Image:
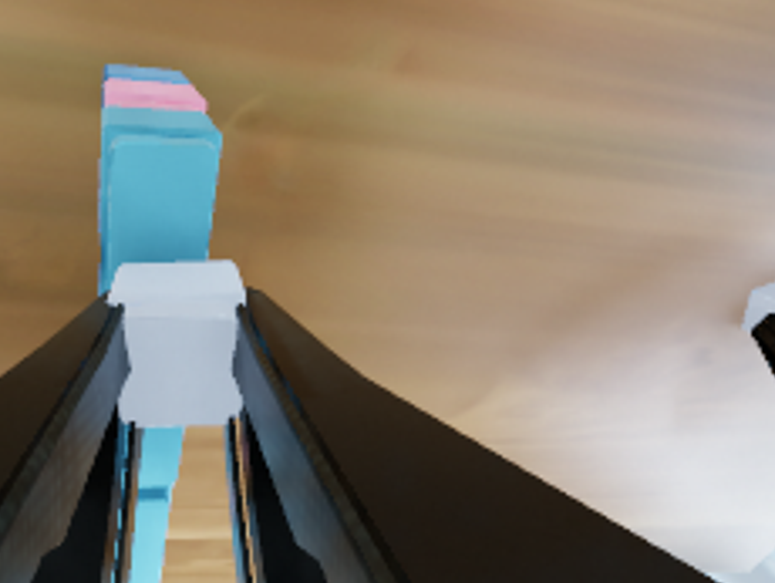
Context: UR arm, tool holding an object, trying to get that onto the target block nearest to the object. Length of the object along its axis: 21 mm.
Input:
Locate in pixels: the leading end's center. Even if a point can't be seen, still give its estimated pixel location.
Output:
[178, 315]
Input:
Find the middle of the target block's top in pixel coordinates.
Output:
[158, 250]
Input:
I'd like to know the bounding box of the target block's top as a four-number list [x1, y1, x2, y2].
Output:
[106, 140, 221, 339]
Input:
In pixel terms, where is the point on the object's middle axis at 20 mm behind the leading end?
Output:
[178, 371]
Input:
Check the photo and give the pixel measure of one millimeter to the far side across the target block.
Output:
5.1
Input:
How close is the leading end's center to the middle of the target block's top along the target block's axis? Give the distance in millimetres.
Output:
5.0 mm
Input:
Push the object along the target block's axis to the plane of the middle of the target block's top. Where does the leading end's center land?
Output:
[174, 300]
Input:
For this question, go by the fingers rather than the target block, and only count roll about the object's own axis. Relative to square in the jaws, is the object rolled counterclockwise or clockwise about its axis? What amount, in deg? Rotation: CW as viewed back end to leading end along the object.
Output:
Counterclockwise, 1°
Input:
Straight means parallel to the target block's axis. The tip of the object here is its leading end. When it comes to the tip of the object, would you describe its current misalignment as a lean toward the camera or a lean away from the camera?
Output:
Away
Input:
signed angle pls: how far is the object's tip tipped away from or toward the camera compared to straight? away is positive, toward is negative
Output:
+12°
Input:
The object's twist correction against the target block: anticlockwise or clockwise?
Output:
The twist correction is clockwise.
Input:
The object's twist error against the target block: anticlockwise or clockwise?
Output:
The twist error is anticlockwise.
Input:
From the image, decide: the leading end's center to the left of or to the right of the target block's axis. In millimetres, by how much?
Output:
Right, 0.8 mm
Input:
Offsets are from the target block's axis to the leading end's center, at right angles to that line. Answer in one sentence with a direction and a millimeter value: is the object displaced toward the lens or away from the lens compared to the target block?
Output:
It is displaced 10.8 mm away from the lens.
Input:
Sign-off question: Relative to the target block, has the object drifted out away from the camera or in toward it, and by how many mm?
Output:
Out away from the camera, 10.8 mm
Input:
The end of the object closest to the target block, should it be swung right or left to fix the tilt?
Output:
It should be swung left.
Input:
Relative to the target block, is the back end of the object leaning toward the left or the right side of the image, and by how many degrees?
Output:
Toward the left side, 5 degrees
